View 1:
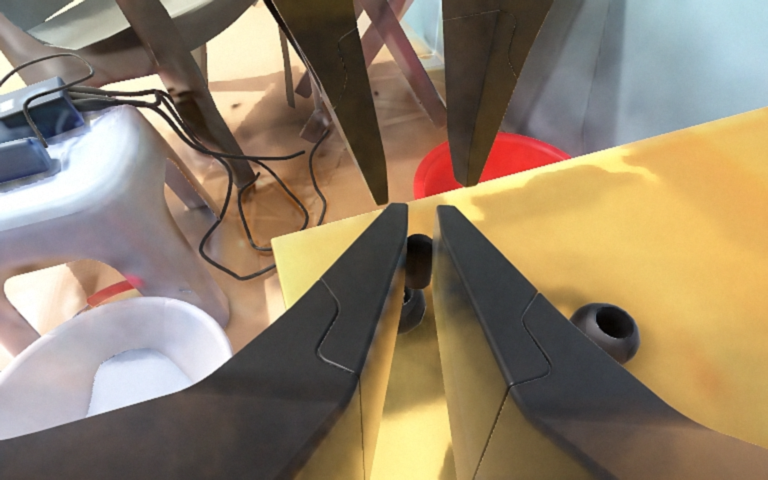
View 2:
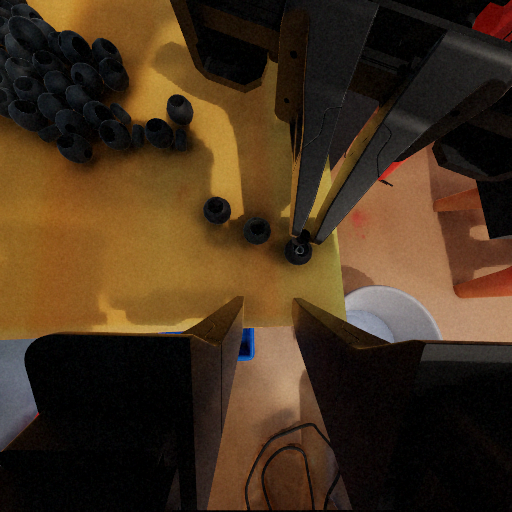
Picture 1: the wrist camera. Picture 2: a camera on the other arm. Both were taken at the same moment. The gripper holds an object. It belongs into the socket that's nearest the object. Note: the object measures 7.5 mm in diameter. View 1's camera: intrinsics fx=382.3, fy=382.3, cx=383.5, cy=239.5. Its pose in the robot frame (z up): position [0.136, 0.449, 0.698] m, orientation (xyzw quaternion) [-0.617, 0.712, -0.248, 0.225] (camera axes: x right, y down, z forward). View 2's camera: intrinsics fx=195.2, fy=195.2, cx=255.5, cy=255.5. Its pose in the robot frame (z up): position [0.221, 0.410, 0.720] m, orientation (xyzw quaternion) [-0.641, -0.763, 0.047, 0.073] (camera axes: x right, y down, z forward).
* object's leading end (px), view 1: (416, 279)
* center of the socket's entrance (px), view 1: (396, 291)
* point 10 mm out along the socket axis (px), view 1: (396, 271)
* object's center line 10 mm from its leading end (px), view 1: (418, 251)
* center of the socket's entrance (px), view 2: (301, 249)
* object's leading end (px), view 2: (298, 238)
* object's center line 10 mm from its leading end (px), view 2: (302, 237)
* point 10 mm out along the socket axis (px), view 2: (306, 245)
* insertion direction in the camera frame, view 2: [-0.05, 0.17, 0.98]
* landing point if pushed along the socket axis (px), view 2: (294, 242)
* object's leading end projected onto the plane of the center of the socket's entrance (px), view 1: (414, 298)
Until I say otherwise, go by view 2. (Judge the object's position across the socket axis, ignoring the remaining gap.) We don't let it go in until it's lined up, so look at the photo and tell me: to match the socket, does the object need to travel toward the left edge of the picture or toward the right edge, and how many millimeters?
Toward the right edge, 4.1 mm
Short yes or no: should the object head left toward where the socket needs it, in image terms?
No
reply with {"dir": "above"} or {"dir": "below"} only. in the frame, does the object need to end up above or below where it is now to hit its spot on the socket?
{"dir": "below"}
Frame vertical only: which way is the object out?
Toward the top
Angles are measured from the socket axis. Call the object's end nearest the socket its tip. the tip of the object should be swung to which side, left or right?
left
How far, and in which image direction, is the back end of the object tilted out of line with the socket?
4.4° to the left
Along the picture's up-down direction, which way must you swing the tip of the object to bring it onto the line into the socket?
Downward
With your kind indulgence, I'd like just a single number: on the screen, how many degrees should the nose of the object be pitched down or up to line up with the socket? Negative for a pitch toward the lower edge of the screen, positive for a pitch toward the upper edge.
-9.6°
